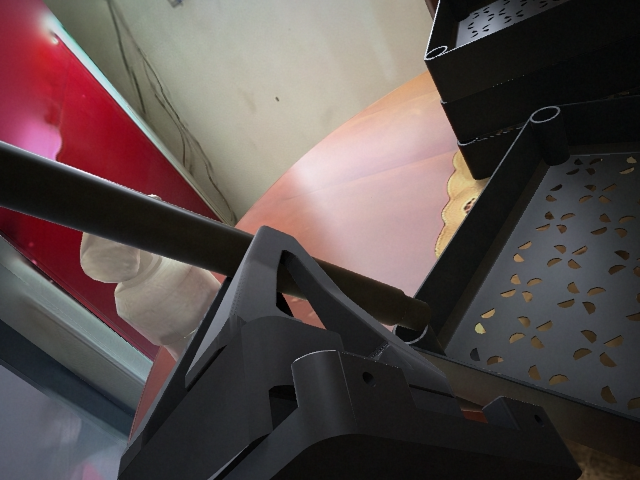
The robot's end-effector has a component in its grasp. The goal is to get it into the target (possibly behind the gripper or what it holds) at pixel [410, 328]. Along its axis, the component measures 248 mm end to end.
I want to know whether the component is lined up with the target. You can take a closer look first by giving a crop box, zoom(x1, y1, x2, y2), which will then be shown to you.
zoom(350, 230, 480, 360)
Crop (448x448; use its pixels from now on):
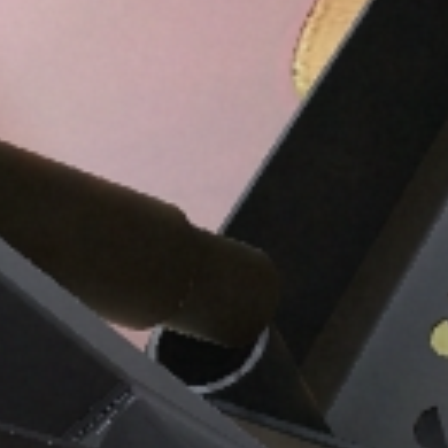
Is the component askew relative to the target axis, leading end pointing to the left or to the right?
Right
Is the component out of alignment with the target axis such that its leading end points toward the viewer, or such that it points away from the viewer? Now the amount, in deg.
Away, 8°
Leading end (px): (242, 297)
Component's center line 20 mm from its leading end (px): (133, 260)
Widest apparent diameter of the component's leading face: 103 px
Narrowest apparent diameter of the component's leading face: 76 px
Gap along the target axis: 3.6 mm
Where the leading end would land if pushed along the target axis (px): (252, 314)
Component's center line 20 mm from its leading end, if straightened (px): (182, 197)
